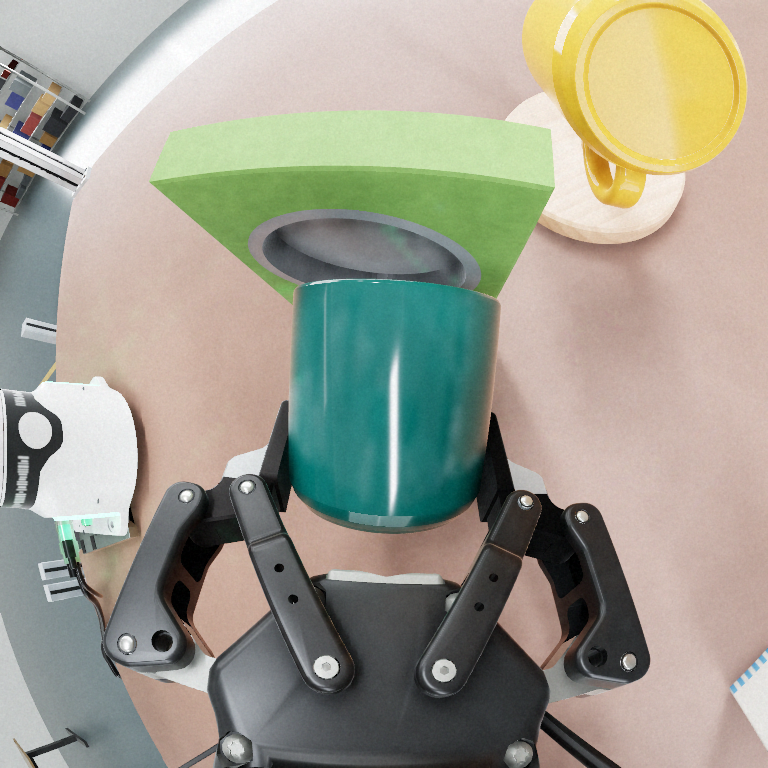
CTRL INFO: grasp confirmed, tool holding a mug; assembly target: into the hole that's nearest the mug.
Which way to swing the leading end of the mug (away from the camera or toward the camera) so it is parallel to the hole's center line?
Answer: away
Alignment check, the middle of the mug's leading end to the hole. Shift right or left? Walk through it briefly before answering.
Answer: Leading end at (397, 296), hole at (363, 268)
Gap along the axis ≈ 11.3 mm
Pushed straight in, it lands at (401, 267)
Its miss has a component of 38.1 px right
Scale that way ≈ 2.73 px/mm
Offset = 38.1 / 2.73 = 14.0 mm
So: left
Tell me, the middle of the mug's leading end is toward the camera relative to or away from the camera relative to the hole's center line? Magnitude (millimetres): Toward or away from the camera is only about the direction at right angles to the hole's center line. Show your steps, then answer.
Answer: Leading end at (397, 296), hole at (363, 268)
Gap along the axis ≈ 11.3 mm
Pushed straight in, it lands at (401, 267)
Its miss has a component of 6.3 px toward the camera
Scale that way ≈ 0.98 px/mm
Offset = 6.3 / 0.98 = 6.4 mm
So: toward, 6.4 mm
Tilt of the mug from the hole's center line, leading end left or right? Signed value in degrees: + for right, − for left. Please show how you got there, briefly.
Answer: Leading end at (397, 296)
50 mm back along its center line: (387, 436)
If it were straight, that would be at (377, 439)
The difference has a component of 11.4 px right
At about 2.85 px/mm, that's 11.4 / 2.85 = 4.0 mm
Its back end leans asin(4.0 / 50) = 5° that way, so its leading end points left
So: -5
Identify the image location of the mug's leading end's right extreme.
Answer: (495, 306)
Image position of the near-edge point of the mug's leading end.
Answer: (409, 280)
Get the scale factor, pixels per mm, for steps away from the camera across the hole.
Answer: 0.9
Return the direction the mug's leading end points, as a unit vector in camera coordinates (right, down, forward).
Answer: [0.07, -0.99, -0.10]
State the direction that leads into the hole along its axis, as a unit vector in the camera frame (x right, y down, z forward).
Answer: [0.14, -0.99, 0.08]
